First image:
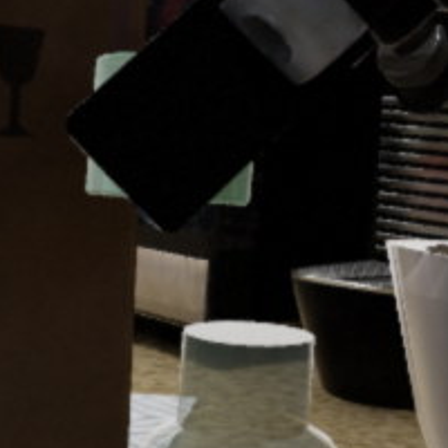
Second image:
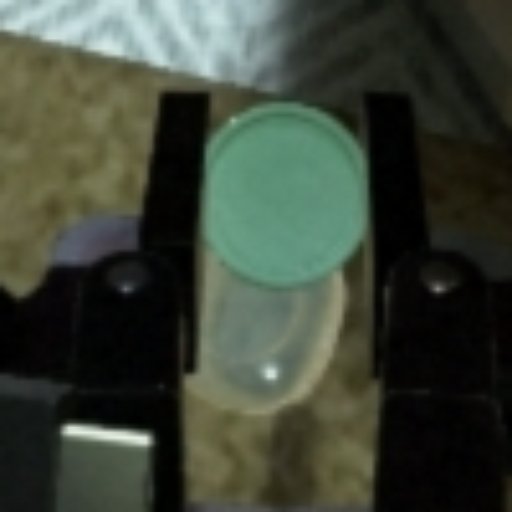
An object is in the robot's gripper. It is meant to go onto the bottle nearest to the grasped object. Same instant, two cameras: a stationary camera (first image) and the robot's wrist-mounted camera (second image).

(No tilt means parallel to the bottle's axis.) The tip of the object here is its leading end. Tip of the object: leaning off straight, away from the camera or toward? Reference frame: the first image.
Toward
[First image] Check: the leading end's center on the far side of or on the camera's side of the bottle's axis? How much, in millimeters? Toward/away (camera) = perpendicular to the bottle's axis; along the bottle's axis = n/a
6.8 mm to the far side
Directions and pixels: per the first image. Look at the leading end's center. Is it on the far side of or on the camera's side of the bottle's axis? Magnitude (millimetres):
6.8 mm to the far side
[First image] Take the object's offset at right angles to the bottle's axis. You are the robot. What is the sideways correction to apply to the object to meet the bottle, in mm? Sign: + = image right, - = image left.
+13.3 mm
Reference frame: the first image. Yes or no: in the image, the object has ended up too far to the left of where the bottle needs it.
Yes
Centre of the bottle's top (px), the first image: (249, 333)
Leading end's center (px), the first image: (168, 199)
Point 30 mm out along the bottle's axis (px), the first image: (263, 126)
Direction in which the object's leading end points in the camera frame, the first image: [-0.07, 0.99, -0.11]
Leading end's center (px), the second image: (281, 206)
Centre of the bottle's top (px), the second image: (237, 298)
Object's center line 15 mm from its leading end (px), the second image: (282, 196)
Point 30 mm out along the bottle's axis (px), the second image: (216, 287)
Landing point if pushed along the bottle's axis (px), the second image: (288, 219)
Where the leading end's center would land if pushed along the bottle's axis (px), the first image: (159, 320)
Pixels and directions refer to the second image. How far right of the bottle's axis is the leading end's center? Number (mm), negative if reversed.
+8.4
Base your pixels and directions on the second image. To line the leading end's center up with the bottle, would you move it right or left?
Left
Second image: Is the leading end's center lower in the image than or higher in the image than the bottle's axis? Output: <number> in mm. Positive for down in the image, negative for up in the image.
-12.3
